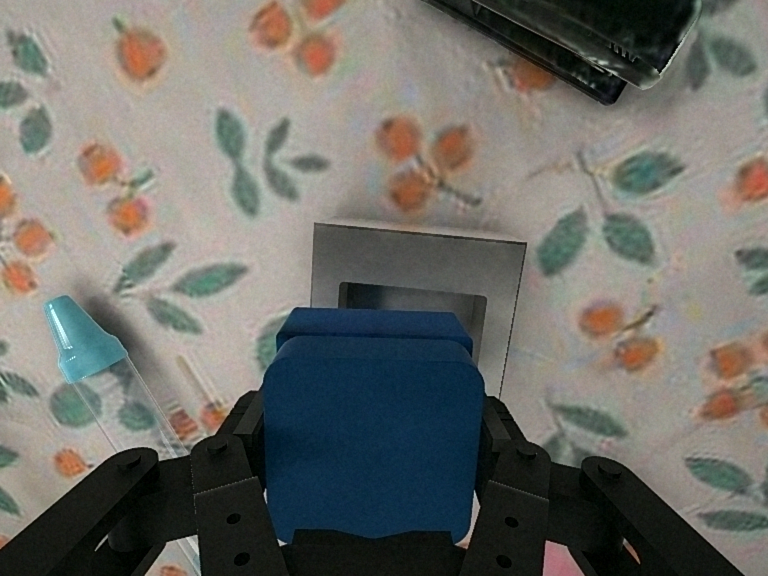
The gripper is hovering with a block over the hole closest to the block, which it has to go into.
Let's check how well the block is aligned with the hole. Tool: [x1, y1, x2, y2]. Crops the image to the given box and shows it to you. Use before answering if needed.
[230, 180, 560, 510]
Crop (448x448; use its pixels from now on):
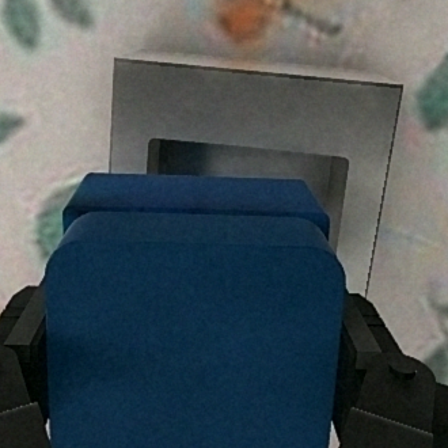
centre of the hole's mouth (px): (239, 239)
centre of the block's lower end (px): (193, 274)
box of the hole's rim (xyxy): [137, 136, 351, 335]
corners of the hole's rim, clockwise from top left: (148, 136), (351, 157), (323, 335), (137, 315)
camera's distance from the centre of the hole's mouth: 18.4 cm
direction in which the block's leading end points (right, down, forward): [-0.02, -0.22, 0.97]
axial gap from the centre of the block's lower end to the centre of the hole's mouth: 21 mm
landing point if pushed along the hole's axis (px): (198, 245)
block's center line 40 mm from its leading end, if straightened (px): (178, 355)

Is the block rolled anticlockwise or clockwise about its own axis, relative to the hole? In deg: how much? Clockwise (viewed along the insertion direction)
anticlockwise, 2.9°

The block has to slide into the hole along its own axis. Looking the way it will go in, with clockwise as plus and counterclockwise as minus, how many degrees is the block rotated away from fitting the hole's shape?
-2.9°

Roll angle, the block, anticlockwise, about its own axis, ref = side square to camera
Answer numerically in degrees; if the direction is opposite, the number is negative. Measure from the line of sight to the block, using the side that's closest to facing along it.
-0.5

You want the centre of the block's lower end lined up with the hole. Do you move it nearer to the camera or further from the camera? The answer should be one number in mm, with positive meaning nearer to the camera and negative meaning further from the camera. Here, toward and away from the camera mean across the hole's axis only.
+4

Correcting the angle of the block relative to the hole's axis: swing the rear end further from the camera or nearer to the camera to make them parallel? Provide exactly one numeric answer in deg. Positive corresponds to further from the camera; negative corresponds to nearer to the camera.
+0.9

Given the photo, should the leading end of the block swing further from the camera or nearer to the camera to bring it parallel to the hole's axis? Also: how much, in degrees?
nearer, 0.9°

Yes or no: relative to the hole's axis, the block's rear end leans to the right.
yes

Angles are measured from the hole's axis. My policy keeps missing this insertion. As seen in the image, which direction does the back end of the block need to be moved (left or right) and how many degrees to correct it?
Left, 4.1 degrees
